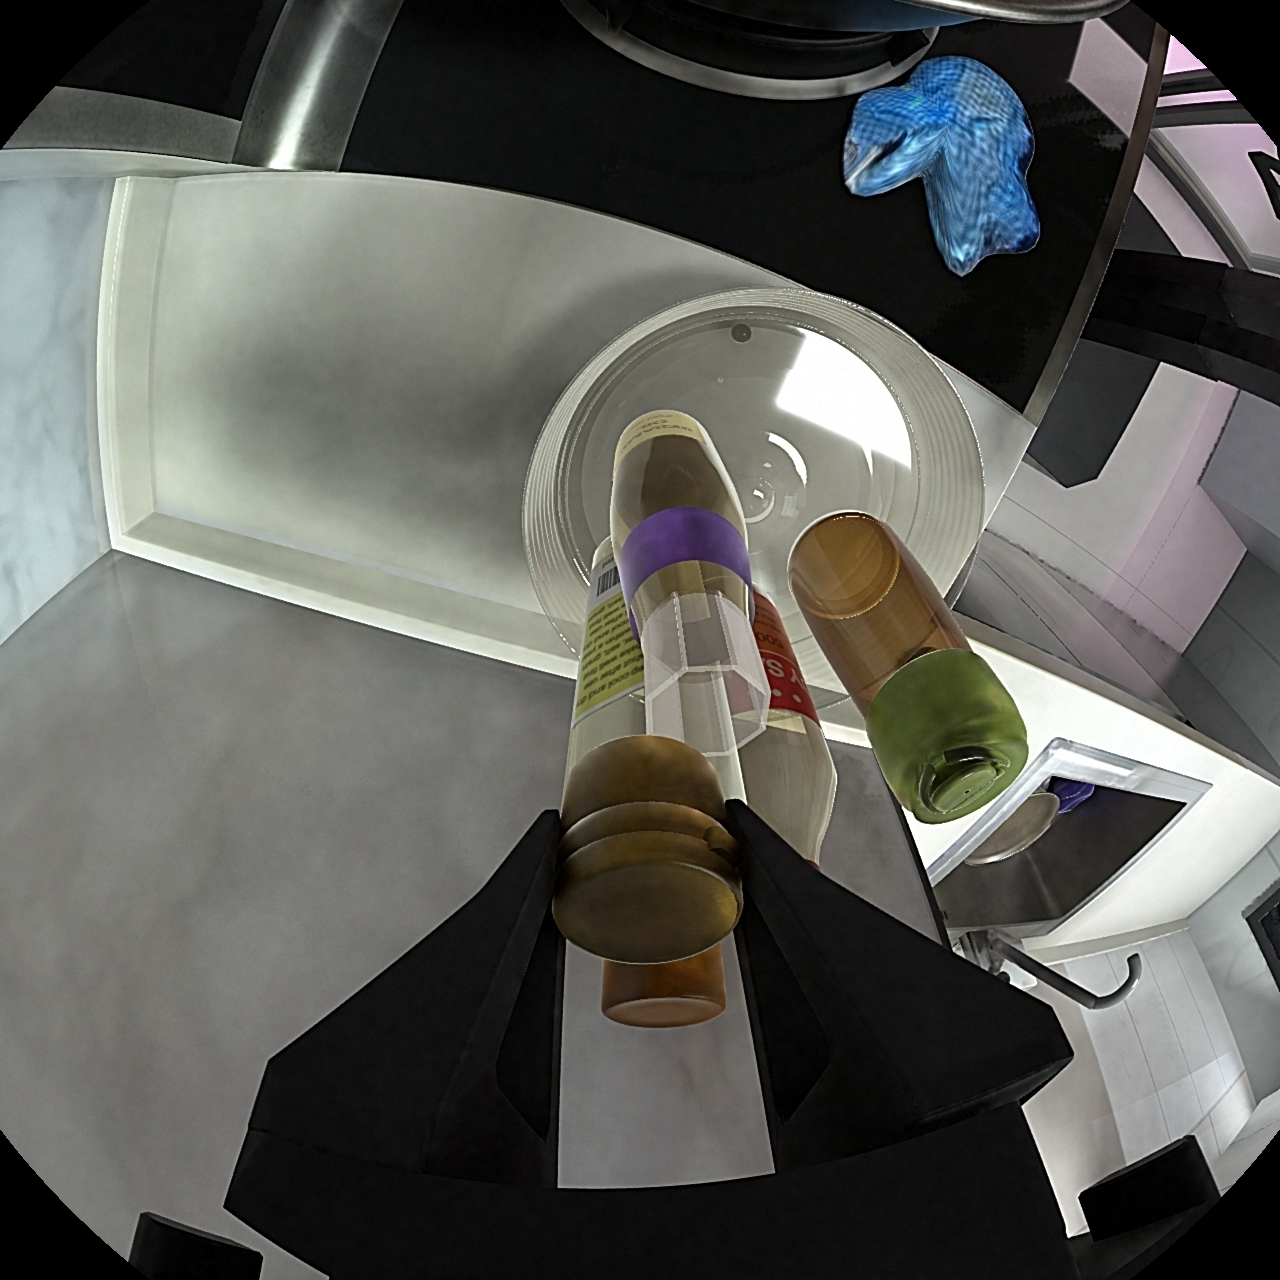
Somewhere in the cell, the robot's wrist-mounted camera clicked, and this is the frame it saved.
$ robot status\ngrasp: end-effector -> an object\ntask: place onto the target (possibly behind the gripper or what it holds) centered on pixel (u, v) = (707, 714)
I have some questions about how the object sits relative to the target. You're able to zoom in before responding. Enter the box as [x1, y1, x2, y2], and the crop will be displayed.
[480, 630, 890, 1040]
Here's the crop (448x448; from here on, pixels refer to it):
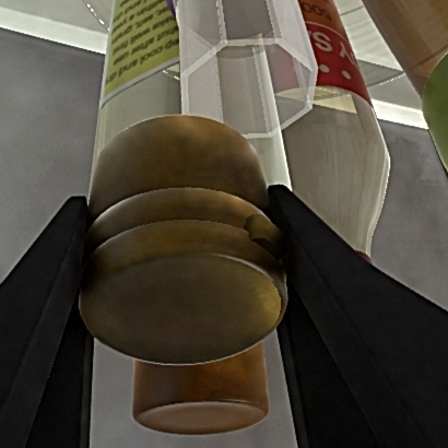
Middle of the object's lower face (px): (177, 181)
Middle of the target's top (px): (248, 92)
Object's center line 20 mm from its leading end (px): (181, 256)
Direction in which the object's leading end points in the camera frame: [-0.03, -0.43, 0.90]
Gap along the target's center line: 10.3 mm
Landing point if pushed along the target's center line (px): (177, 143)
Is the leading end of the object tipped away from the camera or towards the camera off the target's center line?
Away
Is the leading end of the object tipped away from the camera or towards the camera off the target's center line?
Away
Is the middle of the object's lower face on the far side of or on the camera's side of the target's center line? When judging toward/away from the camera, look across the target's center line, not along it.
Far side
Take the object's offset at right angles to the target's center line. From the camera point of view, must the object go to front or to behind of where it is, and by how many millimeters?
To front, 13.0 mm
